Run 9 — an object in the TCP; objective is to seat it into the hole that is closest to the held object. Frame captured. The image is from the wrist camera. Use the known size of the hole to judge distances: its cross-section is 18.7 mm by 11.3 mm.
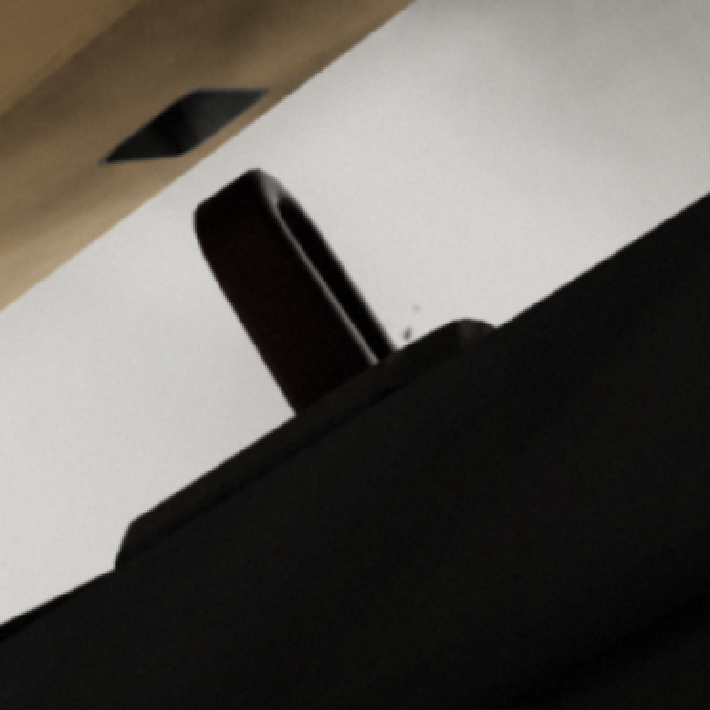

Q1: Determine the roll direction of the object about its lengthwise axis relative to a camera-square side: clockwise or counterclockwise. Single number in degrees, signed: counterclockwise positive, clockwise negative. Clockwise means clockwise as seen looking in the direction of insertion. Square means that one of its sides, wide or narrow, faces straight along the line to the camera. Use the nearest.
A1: 13.9
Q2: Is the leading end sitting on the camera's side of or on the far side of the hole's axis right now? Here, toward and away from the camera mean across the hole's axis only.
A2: far side
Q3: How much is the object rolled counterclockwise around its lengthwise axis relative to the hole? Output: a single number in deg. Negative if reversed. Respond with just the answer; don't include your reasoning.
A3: -7.8
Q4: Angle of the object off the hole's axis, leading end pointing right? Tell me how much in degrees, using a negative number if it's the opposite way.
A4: 0.2
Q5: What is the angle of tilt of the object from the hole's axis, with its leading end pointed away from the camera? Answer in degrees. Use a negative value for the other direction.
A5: 0.9
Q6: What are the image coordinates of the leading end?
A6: [226, 185]
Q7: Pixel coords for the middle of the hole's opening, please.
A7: [187, 125]
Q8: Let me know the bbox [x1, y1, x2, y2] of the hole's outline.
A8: [97, 91, 269, 163]
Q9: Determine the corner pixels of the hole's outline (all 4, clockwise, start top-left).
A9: [97, 163], [189, 91], [269, 91], [185, 154]
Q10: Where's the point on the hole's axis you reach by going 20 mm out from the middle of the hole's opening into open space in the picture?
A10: [298, 302]
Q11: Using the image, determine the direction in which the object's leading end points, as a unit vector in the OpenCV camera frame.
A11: [-0.52, -0.84, 0.11]
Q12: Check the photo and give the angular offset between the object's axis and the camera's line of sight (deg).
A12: 79.1
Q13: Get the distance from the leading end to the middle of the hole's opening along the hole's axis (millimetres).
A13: 6.5
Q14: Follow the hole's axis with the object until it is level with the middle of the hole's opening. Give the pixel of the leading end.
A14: [191, 128]
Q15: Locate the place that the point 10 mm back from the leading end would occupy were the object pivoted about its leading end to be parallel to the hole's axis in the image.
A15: [282, 272]
